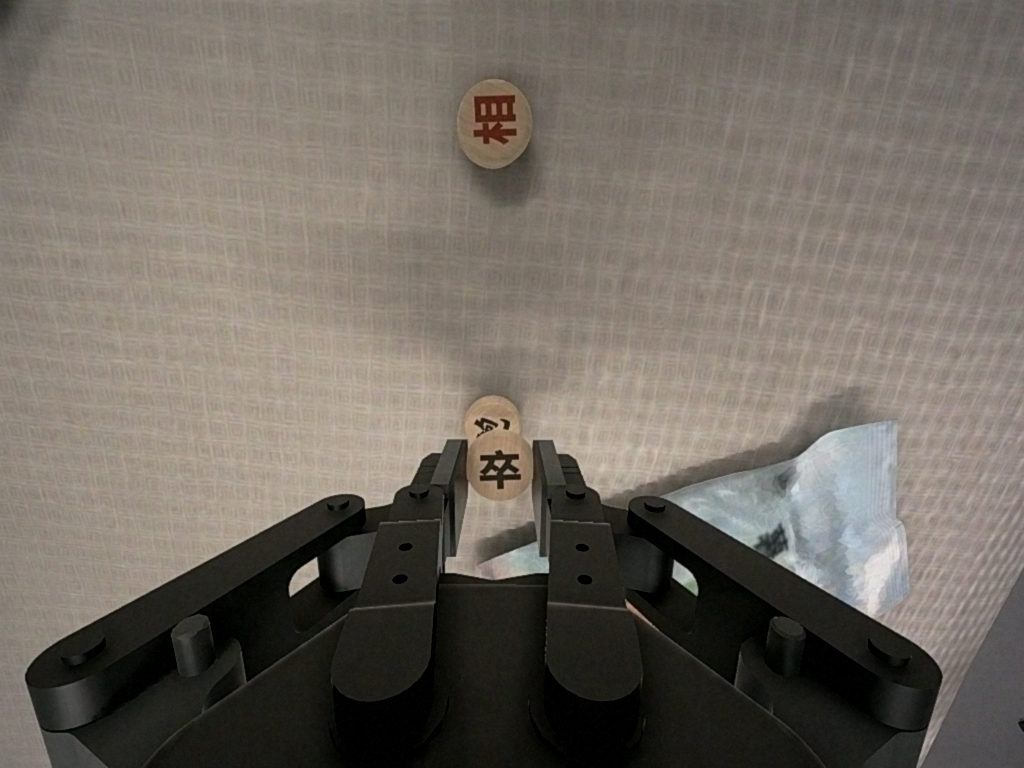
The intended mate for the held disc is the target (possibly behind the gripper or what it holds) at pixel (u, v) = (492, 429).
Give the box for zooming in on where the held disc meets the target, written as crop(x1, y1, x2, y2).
crop(400, 340, 570, 510)
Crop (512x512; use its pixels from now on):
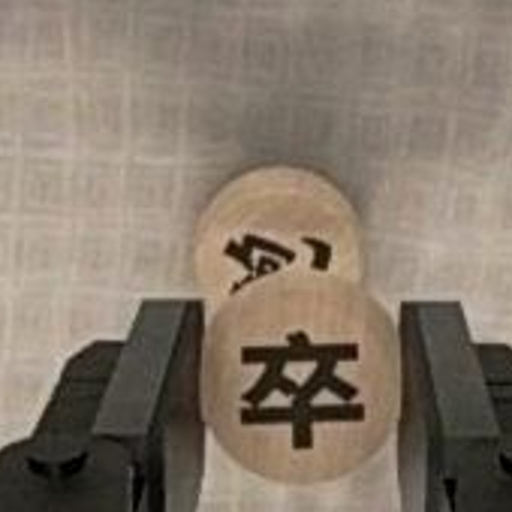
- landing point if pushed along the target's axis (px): (302, 252)
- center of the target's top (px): (279, 268)
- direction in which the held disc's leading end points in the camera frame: [-0.01, -0.15, 0.99]

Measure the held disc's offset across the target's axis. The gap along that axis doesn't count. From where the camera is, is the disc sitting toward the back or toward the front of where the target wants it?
front

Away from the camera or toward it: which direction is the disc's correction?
Away from the camera.
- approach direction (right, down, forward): [-0.02, -0.34, 0.94]
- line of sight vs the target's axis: 26 degrees

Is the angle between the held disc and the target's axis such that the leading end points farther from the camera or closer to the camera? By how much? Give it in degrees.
11 degrees farther

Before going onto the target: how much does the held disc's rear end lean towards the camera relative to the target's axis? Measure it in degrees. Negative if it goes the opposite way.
11
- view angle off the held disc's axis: 18 degrees
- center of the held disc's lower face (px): (302, 360)
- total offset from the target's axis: 4.1 mm
